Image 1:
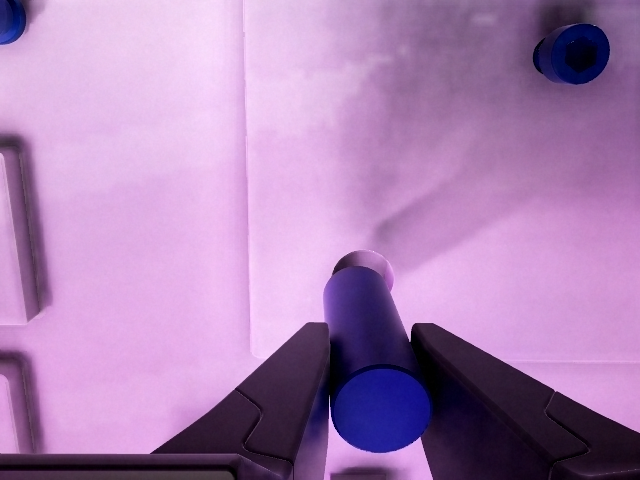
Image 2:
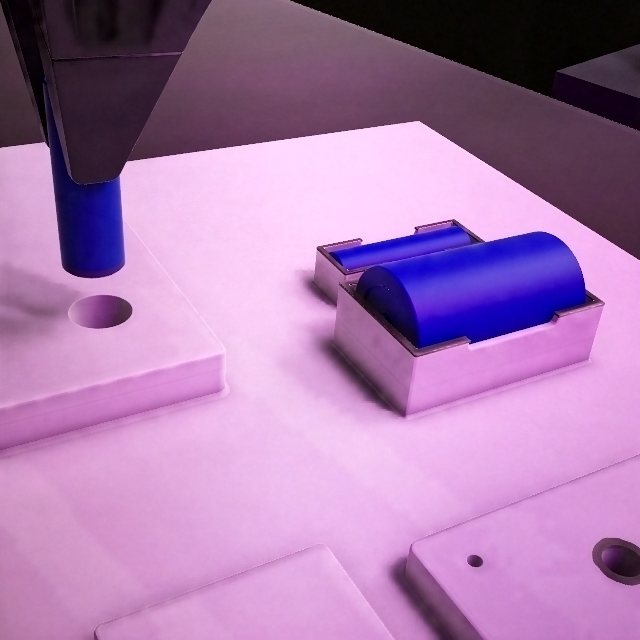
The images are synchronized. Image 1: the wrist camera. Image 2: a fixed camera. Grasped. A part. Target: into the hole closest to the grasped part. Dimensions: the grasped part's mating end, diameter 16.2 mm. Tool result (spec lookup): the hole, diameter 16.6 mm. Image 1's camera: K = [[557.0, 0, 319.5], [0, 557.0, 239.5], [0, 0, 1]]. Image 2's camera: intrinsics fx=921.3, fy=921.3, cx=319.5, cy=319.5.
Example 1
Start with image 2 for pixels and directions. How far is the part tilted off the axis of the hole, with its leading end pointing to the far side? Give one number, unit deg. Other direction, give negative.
0

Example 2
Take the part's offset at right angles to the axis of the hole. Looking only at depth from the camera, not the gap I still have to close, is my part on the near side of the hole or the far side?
It's on the near side.

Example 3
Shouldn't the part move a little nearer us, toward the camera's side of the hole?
No

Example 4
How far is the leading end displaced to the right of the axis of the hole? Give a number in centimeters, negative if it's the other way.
-0.1

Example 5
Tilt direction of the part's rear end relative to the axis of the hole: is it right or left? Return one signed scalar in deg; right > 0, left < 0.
0
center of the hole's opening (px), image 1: (362, 279)
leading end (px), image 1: (356, 296)
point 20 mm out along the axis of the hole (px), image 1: (369, 309)
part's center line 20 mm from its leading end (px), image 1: (363, 332)
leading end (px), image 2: (93, 263)
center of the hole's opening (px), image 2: (100, 310)
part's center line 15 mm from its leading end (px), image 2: (90, 211)
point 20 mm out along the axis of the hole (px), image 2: (96, 246)
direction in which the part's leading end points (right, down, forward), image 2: [-0.07, 0.83, 0.55]
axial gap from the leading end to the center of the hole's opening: 1.7 cm
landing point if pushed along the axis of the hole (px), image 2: (97, 317)
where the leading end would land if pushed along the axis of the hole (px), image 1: (351, 273)
